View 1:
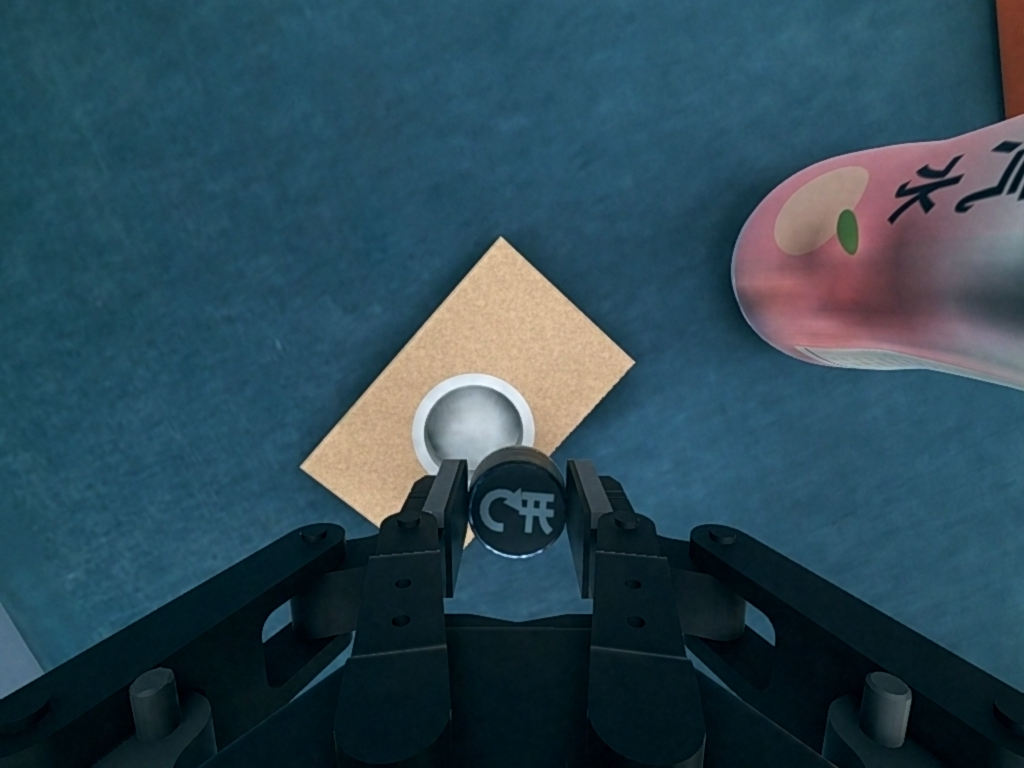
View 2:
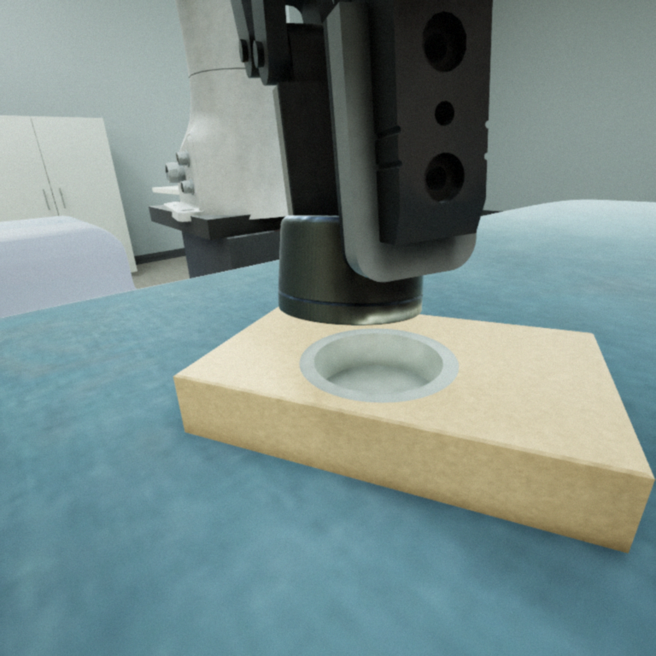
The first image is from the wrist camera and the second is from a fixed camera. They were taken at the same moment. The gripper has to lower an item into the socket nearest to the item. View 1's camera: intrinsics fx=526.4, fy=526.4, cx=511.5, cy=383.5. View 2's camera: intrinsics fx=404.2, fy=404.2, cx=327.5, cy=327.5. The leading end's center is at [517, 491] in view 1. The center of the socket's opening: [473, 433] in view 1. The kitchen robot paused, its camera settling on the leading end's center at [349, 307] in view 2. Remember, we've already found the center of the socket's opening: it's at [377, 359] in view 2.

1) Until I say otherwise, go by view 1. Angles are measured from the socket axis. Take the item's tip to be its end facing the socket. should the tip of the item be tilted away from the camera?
no

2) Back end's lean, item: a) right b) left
b

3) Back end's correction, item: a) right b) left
a

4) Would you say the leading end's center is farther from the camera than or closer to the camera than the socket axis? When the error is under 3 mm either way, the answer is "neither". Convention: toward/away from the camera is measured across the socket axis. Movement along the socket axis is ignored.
farther

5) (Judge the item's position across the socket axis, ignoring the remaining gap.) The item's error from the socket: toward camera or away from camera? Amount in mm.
Away from camera, 15.1 mm.
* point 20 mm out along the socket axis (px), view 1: [474, 451]
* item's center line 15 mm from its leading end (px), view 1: [517, 506]
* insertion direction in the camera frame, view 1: [-0.08, -0.18, 0.98]
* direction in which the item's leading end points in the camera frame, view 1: [0.02, -0.09, 1.00]
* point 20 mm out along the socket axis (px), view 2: [378, 289]
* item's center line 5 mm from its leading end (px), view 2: [350, 284]
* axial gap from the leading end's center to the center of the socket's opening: 21.7 mm
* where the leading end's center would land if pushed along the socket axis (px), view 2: [350, 393]
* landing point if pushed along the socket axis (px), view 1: [511, 468]

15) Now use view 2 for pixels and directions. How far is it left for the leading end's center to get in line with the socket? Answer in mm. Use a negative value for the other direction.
-6.8
